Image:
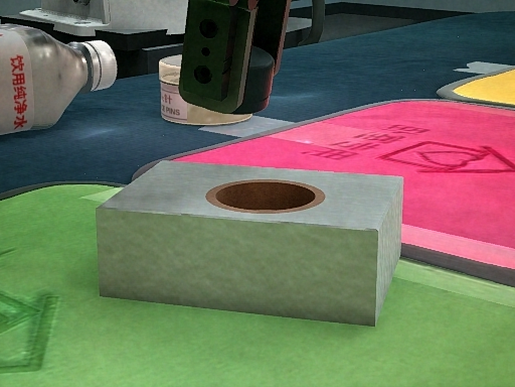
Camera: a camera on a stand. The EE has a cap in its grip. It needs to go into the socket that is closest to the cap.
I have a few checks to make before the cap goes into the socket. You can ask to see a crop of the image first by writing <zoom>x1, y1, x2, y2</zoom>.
<zoom>110, 0, 430, 320</zoom>
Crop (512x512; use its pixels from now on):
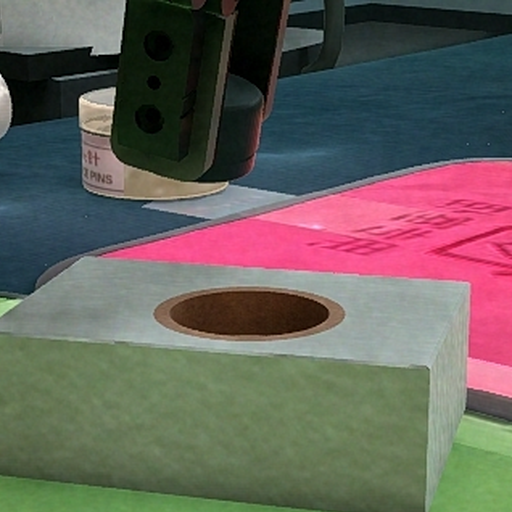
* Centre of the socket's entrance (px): (249, 312)
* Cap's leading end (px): (188, 158)
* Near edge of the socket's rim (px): (250, 336)
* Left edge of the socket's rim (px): (168, 312)
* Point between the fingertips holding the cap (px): (195, 113)
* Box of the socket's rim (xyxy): [169, 290, 328, 336]
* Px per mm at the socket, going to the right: 4.6
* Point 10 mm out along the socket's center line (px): (249, 268)
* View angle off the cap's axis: 68 deg
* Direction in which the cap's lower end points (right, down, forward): [-0.15, 0.88, 0.45]
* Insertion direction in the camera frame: [0.00, 0.96, 0.28]
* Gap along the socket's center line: 30.3 mm
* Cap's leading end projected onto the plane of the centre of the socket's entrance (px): (189, 288)
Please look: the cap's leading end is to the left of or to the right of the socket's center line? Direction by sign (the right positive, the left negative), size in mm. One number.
-13.3
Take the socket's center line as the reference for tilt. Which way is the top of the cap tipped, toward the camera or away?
toward
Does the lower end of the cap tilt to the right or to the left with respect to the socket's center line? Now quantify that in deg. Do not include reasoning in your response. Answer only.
8 deg left
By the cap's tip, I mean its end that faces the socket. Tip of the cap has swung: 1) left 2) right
1
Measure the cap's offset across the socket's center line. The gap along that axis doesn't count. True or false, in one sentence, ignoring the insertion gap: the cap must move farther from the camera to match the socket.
False, it must not move farther from the camera.
